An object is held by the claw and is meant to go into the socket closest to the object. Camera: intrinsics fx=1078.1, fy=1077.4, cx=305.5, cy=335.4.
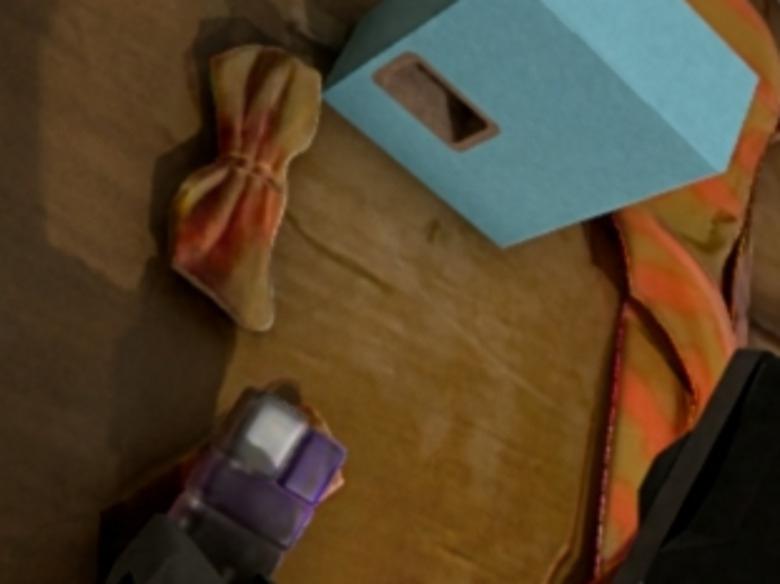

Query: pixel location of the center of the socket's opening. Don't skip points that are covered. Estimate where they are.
(435, 103)

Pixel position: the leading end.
(299, 413)

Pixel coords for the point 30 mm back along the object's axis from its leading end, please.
(215, 549)

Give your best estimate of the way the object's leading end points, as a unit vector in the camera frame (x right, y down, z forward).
[0.52, -0.84, 0.12]

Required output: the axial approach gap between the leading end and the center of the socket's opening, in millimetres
82.8 mm

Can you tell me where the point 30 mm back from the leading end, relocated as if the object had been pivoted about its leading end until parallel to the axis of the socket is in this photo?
(228, 554)

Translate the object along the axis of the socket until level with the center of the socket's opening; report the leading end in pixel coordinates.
(458, 95)

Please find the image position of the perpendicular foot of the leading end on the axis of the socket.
(276, 413)

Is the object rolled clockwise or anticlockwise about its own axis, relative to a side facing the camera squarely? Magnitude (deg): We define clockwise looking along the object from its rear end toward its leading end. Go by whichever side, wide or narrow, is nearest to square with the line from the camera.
Clockwise, 20 deg

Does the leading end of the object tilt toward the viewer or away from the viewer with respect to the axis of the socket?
Toward

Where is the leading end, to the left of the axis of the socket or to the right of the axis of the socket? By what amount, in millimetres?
Right, 3.8 mm

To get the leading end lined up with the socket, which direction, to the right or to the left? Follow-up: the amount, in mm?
Left, 3.8 mm

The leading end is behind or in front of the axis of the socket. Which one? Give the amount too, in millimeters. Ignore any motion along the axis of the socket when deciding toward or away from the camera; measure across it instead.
In front, 6.5 mm

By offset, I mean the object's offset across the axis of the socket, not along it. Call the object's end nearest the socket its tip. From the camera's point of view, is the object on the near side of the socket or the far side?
The near side.
